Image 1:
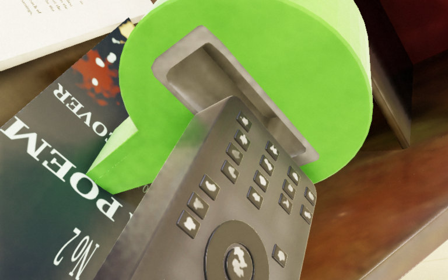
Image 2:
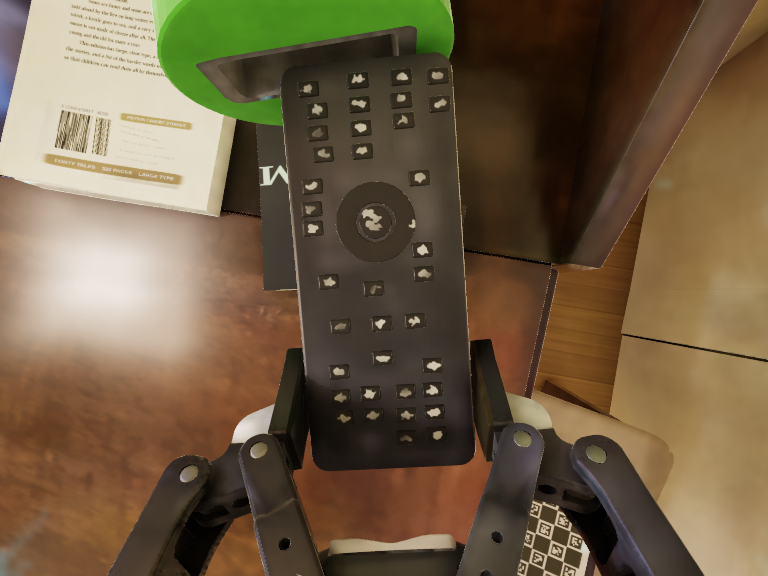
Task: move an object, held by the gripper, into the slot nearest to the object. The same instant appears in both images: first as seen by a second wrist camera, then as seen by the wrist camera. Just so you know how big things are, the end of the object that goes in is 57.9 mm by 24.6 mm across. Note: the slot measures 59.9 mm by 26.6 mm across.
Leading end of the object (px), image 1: (258, 150)
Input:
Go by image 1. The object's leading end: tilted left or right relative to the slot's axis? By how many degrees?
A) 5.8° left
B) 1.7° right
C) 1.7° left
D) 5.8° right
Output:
D
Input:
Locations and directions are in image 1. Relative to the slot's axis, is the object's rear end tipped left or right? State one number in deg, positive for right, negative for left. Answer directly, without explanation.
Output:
-5.8
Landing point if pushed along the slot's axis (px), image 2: (365, 65)
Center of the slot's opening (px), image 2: (314, 69)
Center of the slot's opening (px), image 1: (237, 114)
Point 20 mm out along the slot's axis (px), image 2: (321, 125)
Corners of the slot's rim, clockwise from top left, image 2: (214, 63), (397, 32), (399, 74), (244, 99)
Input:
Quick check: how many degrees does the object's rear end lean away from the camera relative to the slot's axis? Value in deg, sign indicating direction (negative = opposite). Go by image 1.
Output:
0.9
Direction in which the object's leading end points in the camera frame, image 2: [-0.07, -1.00, -0.06]
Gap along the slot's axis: 2.4 mm
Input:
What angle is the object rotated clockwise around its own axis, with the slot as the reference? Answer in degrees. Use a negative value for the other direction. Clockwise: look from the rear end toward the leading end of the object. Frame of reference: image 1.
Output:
-0.6
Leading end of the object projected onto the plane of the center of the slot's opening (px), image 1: (259, 146)
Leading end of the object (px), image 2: (366, 72)
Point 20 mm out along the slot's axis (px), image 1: (225, 151)
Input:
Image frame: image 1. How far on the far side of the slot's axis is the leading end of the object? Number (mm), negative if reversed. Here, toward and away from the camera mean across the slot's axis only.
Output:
13.8
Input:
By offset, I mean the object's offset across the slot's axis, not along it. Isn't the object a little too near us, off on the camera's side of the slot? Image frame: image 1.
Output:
No
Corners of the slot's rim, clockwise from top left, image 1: (160, 75), (210, 39), (308, 151), (257, 170)
